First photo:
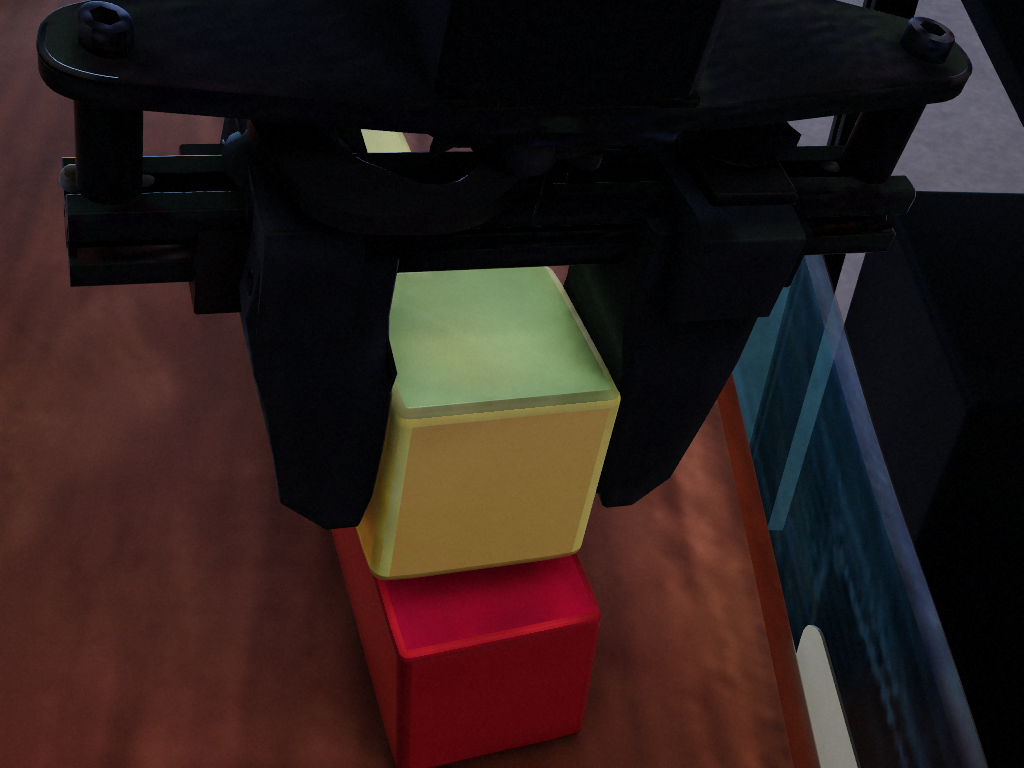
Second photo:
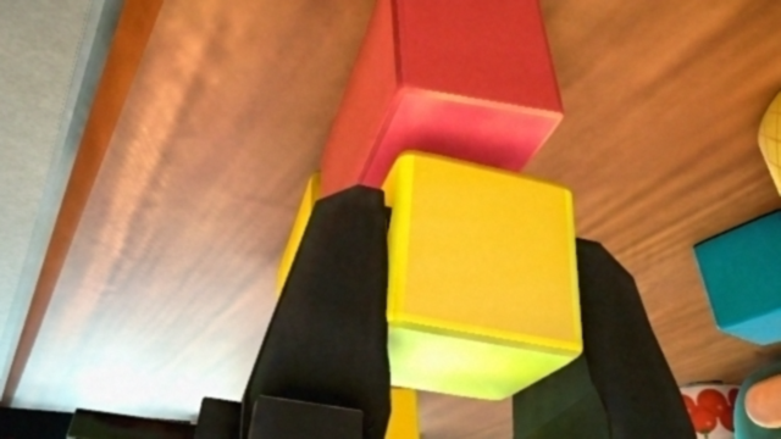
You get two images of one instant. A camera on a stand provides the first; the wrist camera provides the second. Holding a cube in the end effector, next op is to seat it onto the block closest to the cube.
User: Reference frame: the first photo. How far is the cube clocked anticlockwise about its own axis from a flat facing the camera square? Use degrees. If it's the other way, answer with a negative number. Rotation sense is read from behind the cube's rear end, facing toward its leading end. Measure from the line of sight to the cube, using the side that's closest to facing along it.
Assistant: 23
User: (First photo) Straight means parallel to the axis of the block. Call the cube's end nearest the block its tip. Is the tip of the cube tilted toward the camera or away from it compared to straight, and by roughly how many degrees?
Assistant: Toward the camera, 4°
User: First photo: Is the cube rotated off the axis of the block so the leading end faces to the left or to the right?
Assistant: left
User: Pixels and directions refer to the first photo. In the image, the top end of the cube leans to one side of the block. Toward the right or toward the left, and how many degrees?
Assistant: Toward the right, 5°
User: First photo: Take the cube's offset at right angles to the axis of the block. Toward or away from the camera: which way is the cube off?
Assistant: Toward the camera
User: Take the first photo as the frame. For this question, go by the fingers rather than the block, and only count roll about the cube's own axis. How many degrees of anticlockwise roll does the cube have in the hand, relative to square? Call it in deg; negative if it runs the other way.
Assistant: 1
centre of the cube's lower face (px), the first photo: (450,496)
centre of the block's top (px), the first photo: (445,473)
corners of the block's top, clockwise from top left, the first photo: (308,352), (483,325), (608,617), (398,661)
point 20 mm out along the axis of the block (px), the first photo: (450,375)
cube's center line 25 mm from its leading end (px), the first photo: (475,358)
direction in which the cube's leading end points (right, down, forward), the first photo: [-0.16, 0.76, 0.63]
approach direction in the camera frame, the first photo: [-0.06, 0.72, 0.69]
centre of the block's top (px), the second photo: (423,202)
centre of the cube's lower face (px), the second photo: (458,207)
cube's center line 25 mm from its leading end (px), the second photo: (454,342)
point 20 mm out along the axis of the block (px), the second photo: (431,297)
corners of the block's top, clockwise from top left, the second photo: (398,85), (571,115), (439,276), (317,265)
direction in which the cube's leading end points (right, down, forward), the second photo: [0.07, -0.86, 0.50]
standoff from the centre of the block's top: 7 mm
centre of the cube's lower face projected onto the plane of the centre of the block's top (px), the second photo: (454,174)
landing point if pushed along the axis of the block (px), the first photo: (448,528)
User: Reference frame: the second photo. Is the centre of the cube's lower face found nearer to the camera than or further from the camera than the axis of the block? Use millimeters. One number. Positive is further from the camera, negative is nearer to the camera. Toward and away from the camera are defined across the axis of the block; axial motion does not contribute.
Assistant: -9
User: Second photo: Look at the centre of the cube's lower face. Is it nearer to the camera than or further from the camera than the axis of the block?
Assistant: nearer
